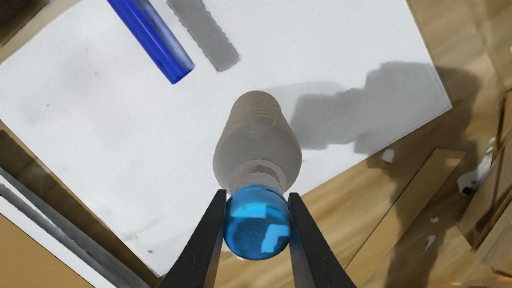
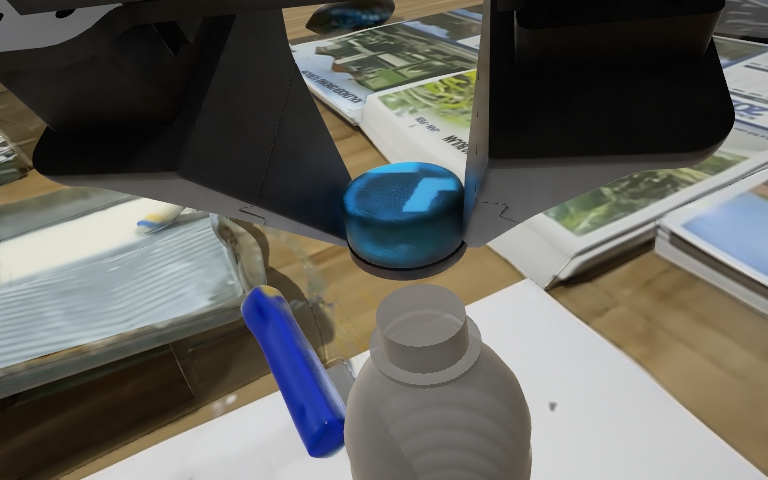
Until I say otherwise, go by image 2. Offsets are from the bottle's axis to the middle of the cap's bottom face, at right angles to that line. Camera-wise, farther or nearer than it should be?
Farther
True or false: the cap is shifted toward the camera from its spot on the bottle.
False
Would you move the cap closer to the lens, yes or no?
Yes
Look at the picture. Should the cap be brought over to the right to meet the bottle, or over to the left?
right
